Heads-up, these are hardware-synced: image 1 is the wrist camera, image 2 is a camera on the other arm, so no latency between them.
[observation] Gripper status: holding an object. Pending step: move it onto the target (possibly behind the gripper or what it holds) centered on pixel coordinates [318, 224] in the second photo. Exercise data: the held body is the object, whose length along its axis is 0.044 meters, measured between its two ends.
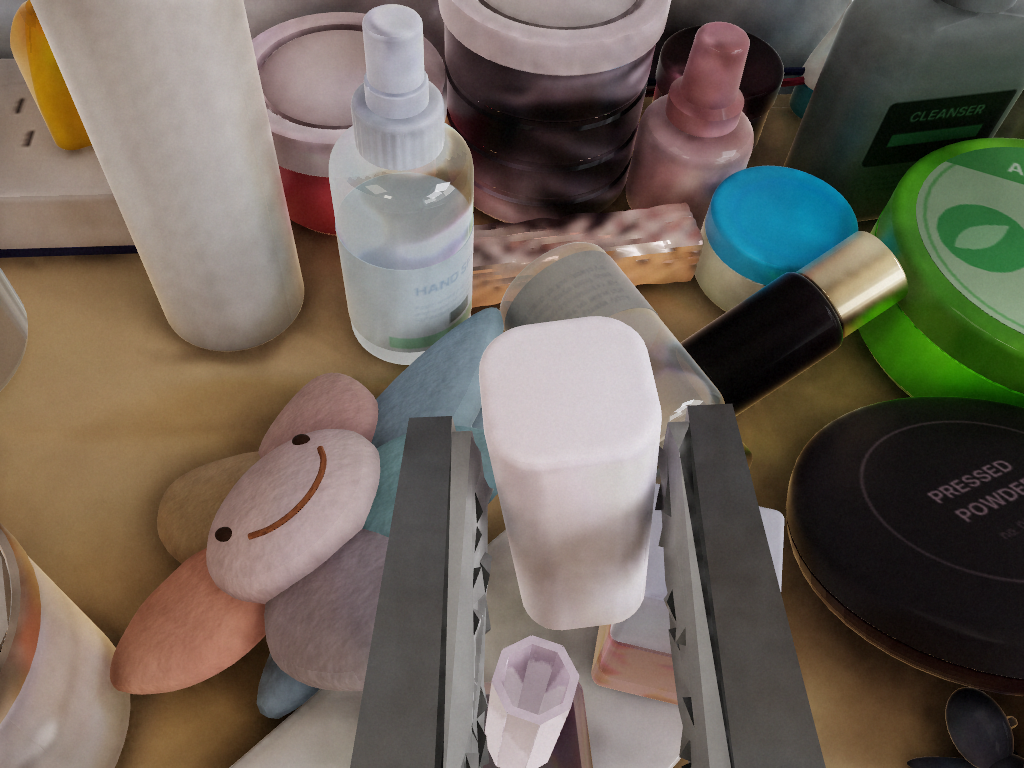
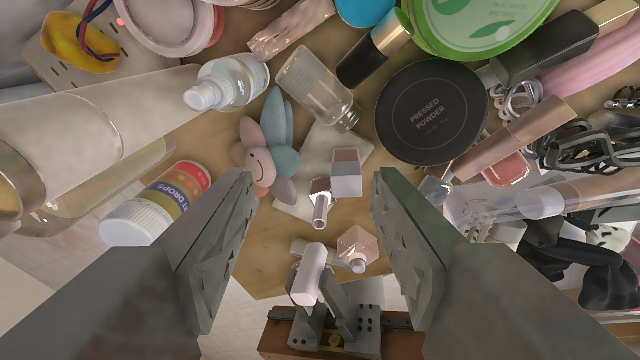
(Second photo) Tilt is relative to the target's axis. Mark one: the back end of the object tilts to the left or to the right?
left
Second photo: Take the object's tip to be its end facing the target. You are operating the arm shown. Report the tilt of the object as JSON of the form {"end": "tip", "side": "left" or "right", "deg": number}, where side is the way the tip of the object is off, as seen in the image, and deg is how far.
{"end": "tip", "side": "right", "deg": 7}
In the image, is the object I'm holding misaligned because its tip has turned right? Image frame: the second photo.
Yes
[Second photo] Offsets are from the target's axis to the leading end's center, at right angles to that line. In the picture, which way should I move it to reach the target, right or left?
left
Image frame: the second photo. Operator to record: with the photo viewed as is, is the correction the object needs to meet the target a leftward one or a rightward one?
Leftward
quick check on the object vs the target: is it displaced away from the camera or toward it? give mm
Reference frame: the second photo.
toward the camera, 5.2 mm
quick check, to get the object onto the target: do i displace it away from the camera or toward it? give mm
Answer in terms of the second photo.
away from the camera, 5.2 mm
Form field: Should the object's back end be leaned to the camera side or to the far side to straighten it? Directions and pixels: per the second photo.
The back end should be leaned 4° to the camera side.
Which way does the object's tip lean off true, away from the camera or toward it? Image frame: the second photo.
Toward
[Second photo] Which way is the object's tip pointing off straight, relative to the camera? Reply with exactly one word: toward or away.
toward
